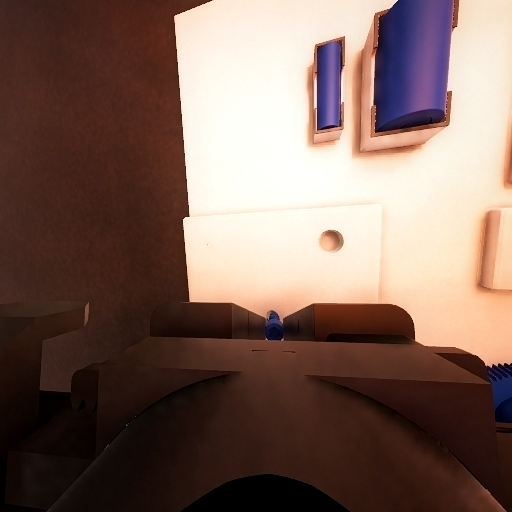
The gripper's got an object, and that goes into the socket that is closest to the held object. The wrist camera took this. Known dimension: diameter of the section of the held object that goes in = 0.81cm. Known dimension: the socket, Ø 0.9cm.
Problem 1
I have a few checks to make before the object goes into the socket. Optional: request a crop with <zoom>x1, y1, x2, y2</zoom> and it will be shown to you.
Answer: <zoom>230, 270, 330, 370</zoom>
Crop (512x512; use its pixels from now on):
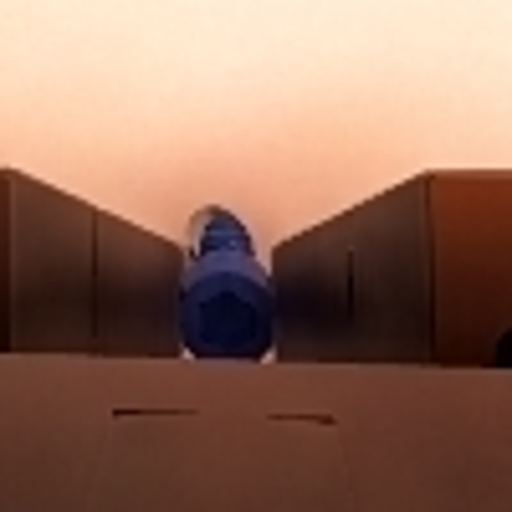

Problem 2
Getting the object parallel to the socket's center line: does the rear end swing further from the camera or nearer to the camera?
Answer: further

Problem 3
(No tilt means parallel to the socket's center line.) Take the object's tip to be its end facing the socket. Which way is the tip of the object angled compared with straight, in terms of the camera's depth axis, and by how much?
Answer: Away from the camera, 9°
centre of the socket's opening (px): (215, 234)
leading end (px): (226, 242)
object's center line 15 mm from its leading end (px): (227, 279)
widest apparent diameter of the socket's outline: 59 px
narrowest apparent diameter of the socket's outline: 52 px
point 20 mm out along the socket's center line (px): (191, 299)
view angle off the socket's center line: 27°
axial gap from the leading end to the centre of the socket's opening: 2.1 mm
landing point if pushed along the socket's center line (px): (228, 236)
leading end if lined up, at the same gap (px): (212, 240)
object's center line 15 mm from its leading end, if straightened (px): (210, 291)
